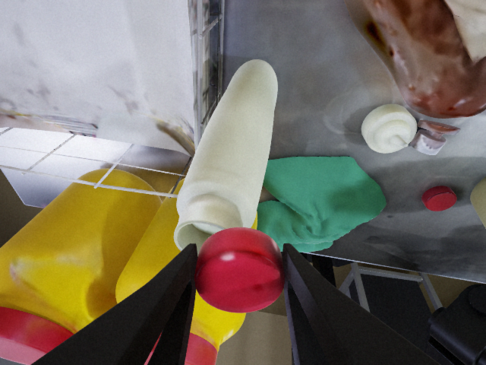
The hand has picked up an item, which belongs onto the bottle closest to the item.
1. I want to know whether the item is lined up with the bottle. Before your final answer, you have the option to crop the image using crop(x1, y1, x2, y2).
crop(120, 125, 360, 365)
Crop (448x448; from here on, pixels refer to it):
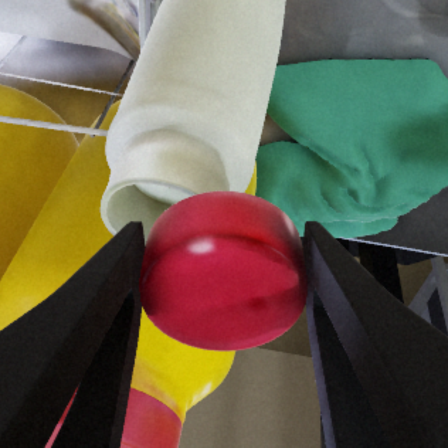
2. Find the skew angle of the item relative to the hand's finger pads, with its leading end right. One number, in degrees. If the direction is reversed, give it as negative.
0
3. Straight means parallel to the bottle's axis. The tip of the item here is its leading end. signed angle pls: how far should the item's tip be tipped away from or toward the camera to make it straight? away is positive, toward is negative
-13°
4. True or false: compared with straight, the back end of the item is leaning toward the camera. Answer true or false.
true
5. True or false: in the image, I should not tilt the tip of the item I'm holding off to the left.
True
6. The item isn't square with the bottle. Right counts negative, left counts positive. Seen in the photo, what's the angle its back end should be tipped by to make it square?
5°
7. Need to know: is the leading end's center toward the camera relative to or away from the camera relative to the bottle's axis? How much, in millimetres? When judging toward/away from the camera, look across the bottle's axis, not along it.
toward, 4 mm
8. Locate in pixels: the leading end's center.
(224, 252)
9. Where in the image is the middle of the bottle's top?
(159, 222)
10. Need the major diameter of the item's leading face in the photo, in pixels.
155 px
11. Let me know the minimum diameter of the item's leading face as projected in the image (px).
116 px
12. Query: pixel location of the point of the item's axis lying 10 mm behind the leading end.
(223, 285)
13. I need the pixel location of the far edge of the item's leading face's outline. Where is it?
(210, 305)
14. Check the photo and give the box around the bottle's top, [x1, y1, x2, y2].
[99, 178, 221, 259]
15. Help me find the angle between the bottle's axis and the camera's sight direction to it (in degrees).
55 degrees
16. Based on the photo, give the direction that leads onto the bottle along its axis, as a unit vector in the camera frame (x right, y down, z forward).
[0.14, -0.62, 0.78]
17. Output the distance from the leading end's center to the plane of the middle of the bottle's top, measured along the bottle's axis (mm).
7 mm
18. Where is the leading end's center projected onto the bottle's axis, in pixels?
(152, 244)
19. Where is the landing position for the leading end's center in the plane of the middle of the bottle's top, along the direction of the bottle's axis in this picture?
(228, 229)
